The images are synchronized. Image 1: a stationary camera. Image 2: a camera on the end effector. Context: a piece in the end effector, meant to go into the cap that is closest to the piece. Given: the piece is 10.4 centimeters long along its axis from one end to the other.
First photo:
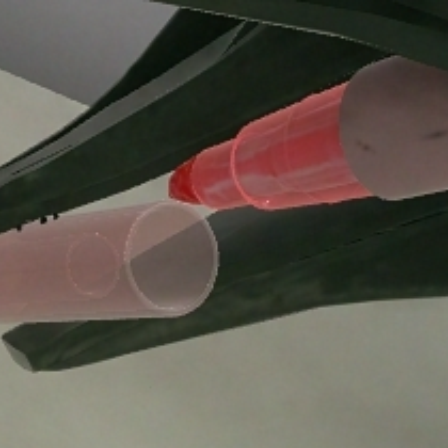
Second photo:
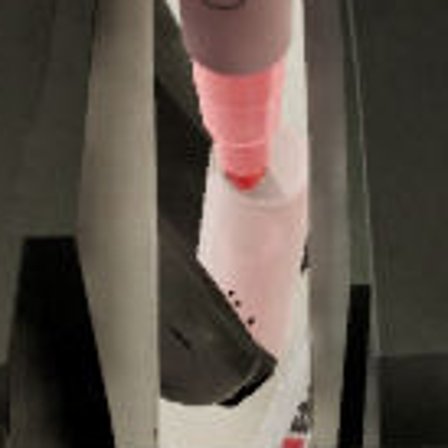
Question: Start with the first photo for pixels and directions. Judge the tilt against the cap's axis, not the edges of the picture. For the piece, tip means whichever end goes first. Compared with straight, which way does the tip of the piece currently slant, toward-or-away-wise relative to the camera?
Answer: Toward the camera
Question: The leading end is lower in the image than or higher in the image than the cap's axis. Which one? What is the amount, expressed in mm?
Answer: Higher, 7.2 mm
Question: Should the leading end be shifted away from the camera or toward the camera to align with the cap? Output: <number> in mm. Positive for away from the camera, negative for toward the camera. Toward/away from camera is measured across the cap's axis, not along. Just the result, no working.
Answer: 2.7
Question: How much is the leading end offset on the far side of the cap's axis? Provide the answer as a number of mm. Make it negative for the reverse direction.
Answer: -2.7
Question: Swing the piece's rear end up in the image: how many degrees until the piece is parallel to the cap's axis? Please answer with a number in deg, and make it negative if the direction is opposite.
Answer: -4
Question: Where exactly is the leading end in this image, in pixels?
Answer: (171, 188)
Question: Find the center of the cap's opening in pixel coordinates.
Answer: (172, 258)
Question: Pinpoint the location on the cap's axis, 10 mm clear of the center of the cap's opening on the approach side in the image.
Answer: (232, 252)
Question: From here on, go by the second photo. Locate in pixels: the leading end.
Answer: (244, 188)
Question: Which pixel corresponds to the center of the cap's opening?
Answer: (263, 162)
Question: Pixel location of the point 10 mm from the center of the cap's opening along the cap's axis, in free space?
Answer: (271, 110)
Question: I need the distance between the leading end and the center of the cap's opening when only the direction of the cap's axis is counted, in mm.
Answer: 4.9 mm
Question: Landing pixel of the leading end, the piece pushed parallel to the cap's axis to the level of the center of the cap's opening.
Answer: (241, 212)
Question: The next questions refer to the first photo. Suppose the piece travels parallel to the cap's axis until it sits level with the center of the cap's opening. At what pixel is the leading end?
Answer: (143, 193)
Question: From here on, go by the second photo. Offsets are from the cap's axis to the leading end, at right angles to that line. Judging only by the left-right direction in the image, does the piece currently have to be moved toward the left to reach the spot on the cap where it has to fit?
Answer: No
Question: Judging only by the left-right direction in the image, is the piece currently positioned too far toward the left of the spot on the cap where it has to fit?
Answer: Yes
